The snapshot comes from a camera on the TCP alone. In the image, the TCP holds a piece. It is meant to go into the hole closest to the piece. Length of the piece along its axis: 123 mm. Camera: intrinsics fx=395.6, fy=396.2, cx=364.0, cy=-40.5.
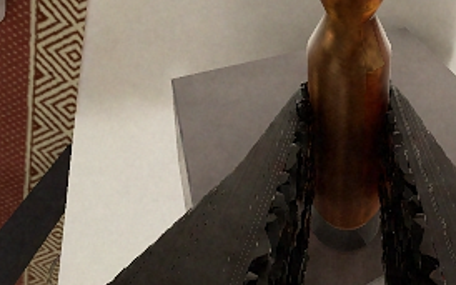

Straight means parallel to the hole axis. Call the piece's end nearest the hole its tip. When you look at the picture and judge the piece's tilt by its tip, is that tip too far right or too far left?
The tip is too far right.

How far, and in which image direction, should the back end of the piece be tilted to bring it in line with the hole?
5° to the right
